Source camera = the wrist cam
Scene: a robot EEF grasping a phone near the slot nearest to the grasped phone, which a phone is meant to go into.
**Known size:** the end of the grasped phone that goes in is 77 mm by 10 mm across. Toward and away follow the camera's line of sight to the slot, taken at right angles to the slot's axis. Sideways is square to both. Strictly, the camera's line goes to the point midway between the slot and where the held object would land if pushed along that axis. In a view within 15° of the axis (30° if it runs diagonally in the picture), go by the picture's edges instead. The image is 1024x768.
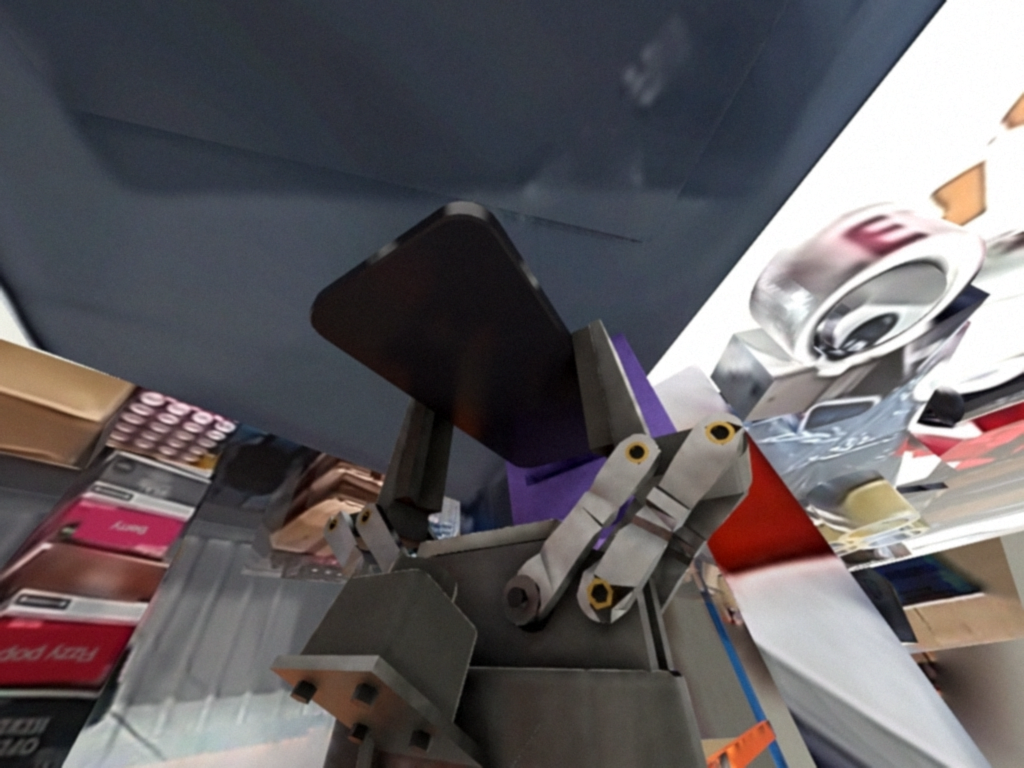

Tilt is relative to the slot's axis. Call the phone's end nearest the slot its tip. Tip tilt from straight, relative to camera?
2° away from the camera.
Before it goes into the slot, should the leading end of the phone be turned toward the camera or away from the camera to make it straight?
toward
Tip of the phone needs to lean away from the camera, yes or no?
No
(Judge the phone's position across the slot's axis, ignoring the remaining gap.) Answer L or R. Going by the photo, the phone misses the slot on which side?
R
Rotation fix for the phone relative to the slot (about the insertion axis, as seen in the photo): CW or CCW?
CCW
